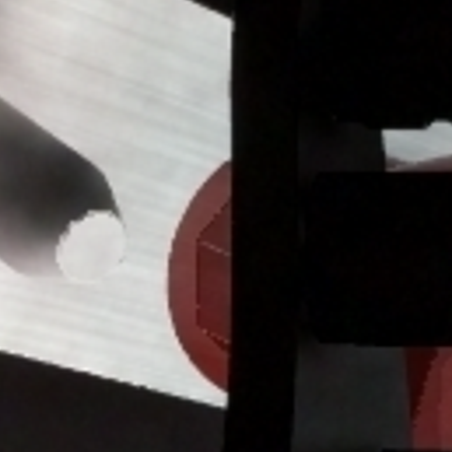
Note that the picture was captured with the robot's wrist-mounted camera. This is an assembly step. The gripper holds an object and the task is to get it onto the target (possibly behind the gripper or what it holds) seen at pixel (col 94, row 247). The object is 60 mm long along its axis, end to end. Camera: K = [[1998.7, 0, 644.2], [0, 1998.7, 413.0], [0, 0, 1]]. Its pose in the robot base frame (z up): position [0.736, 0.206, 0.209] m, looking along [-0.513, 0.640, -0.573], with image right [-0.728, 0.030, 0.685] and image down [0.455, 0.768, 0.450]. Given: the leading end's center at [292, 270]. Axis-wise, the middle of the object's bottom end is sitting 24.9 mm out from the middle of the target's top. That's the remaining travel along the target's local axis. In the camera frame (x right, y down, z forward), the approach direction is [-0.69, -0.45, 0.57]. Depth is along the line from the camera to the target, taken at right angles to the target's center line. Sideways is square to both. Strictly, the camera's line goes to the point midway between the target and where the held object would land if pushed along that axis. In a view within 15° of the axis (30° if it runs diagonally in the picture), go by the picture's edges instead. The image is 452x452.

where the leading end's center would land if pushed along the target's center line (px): [151, 171]
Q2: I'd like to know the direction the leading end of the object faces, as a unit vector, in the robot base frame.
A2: [-0.04, 0.24, -0.97]
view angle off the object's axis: 33°
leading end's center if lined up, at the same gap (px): [231, 352]
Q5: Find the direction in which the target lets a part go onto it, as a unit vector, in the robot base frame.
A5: [0.00, 0.00, -1.00]
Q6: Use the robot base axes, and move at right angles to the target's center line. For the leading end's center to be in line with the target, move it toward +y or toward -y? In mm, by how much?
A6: 5.5 mm +y
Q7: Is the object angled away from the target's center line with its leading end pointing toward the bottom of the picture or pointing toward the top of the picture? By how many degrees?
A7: 6° down
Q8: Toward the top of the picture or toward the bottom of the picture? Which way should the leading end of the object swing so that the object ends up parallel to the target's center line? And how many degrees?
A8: 6° up
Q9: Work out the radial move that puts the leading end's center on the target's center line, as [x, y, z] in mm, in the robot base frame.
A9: [8.2, 5.5, 0.0]
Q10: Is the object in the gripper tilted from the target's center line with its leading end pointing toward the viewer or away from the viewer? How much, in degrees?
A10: 13° away
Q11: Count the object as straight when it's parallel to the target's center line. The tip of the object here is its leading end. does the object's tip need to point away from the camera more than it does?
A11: no
